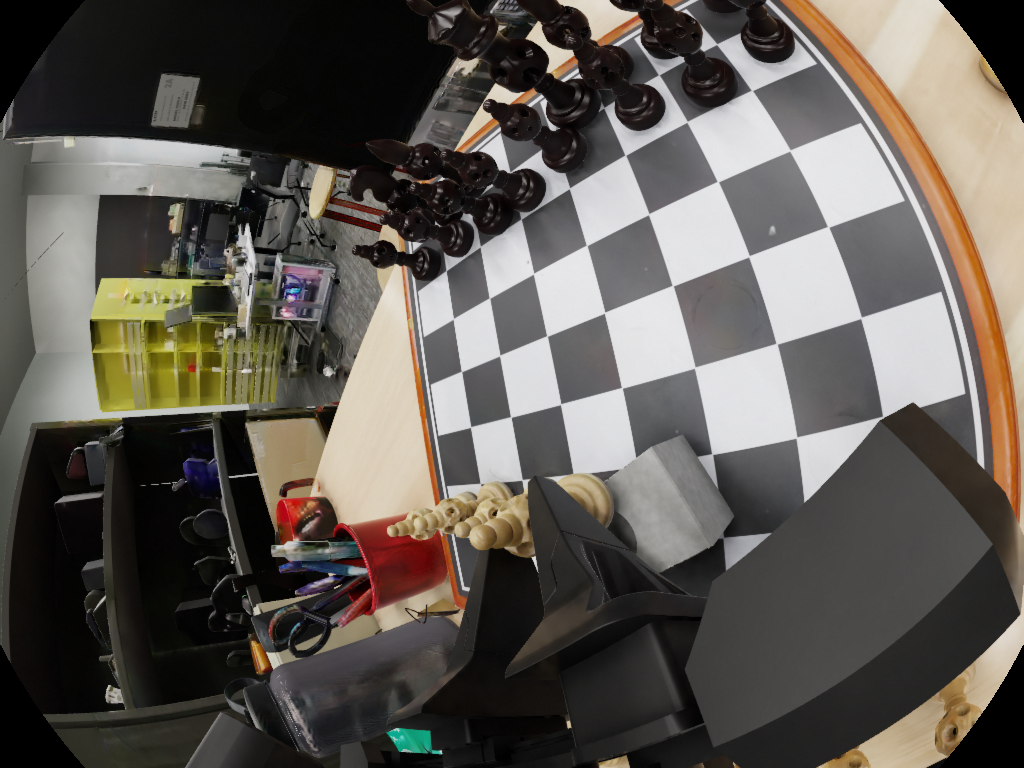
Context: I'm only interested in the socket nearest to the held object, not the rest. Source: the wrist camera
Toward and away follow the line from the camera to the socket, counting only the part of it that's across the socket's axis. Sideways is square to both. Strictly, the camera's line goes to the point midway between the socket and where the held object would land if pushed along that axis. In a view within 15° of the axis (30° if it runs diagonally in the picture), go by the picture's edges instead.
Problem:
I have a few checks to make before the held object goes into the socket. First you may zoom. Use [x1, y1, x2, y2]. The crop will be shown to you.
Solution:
[370, 330, 700, 660]
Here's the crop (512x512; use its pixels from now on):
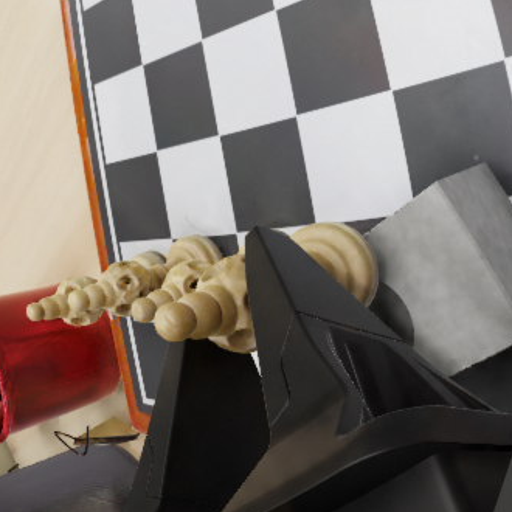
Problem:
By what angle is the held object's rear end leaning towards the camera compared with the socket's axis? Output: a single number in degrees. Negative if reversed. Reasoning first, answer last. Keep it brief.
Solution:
Leading end at (334, 270)
50 mm back along its center line: (221, 312)
If it were straight, that would be at (202, 327)
The difference has a component of 21.4 px towards the camera
At about 3.12 px/mm, that's 21.4 / 3.12 = 6.9 mm
Its rear end leans asin(6.9 / 50) = 8° that way, so its leading end points away from the camera
Answer: 8
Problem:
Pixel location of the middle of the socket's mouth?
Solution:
(364, 328)
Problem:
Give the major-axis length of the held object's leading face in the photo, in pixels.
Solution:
98
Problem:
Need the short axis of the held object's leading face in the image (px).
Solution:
87
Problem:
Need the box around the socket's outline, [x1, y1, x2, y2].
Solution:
[319, 275, 414, 378]
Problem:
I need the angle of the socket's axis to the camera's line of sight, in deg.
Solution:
37
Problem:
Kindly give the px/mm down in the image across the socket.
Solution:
3.5
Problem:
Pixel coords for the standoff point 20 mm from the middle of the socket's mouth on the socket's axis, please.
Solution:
(323, 353)
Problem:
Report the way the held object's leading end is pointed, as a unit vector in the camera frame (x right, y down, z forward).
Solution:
[0.62, 0.08, 0.78]
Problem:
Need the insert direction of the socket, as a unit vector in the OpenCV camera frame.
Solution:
[0.69, -0.02, 0.72]
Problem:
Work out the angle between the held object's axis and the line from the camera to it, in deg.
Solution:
30
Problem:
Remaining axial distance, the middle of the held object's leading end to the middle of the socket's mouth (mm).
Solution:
3.7 mm
